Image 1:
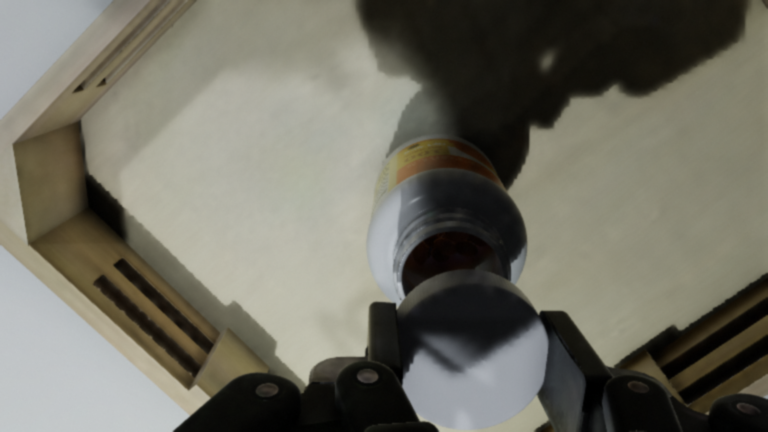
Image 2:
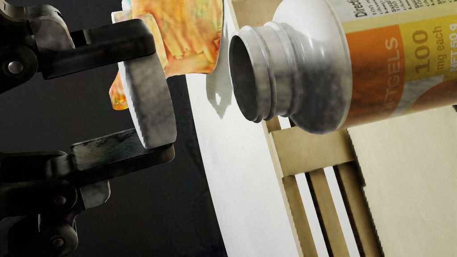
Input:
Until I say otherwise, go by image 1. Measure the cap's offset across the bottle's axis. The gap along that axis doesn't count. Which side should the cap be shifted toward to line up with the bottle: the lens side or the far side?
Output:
the lens side

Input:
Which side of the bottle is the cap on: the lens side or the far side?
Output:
the far side

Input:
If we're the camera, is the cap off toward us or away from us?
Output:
away from us

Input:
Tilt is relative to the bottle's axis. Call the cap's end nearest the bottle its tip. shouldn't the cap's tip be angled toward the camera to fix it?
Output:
yes

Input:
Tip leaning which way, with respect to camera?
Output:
Away from the camera.

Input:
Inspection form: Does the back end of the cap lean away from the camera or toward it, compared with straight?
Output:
The back end leans 3° toward the camera.

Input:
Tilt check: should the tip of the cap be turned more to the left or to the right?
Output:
right

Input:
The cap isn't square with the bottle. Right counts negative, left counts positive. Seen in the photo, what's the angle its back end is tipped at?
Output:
-3°

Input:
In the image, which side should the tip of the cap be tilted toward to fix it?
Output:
Right
